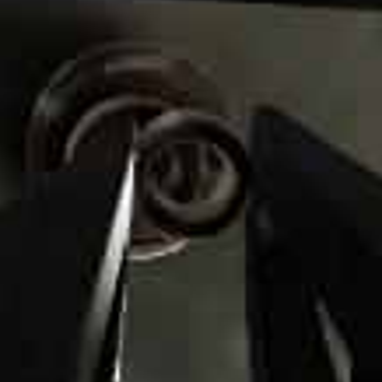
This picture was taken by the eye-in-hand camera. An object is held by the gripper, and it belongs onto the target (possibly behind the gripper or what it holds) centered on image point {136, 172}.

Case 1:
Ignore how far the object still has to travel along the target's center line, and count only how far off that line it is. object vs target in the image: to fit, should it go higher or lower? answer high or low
low

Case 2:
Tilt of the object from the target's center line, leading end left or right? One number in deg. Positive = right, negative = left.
3.5

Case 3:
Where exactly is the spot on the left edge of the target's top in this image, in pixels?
(65, 173)

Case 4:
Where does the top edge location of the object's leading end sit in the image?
(187, 108)

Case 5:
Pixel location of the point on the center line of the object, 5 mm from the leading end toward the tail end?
(189, 175)

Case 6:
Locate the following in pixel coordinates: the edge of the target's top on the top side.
(136, 102)

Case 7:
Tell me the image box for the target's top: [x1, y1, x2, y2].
[65, 103, 206, 240]

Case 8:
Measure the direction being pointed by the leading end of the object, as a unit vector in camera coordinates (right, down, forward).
[-0.05, -0.05, 1.00]

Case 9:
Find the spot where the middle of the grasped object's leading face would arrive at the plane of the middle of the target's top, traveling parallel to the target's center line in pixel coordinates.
(185, 164)
